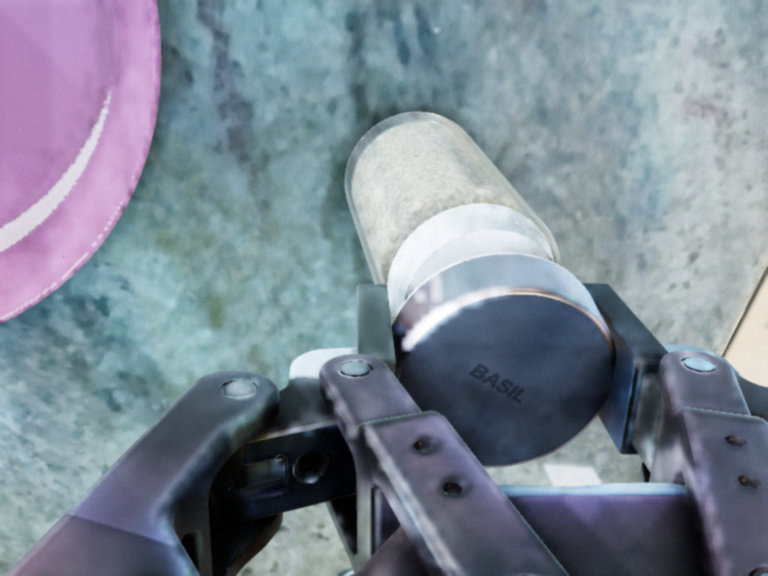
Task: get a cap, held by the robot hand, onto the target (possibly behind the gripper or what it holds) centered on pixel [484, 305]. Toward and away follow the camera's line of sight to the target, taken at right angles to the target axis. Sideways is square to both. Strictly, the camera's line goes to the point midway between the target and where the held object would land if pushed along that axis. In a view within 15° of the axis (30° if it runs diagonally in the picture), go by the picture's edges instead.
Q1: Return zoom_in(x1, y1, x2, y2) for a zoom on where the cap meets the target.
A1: zoom_in(250, 70, 650, 470)
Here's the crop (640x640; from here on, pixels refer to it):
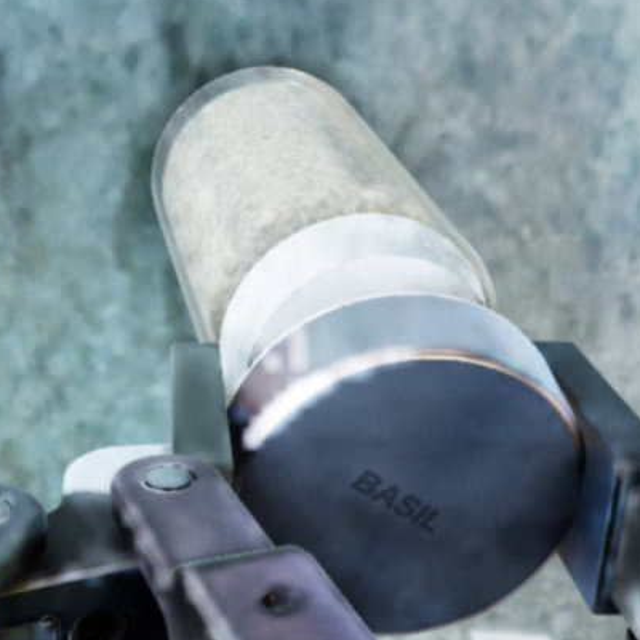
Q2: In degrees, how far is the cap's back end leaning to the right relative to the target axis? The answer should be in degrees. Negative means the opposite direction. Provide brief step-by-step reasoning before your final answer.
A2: Leading end at (388, 439)
10 mm back along its center line: (405, 485)
If it were straight, that would be at (411, 484)
The difference has a component of 6.0 px to the left
At about 8.11 px/mm, that's 6.0 / 8.11 = 0.7 mm
Its back end leans asin(0.7 / 10) = 4° that way, so its leading end points to the right
Answer: -4
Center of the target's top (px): (374, 376)
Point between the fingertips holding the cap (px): (367, 400)
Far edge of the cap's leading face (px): (448, 552)
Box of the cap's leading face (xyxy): [218, 289, 556, 569]
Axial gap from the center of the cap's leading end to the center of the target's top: 14.6 mm
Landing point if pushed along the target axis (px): (358, 381)
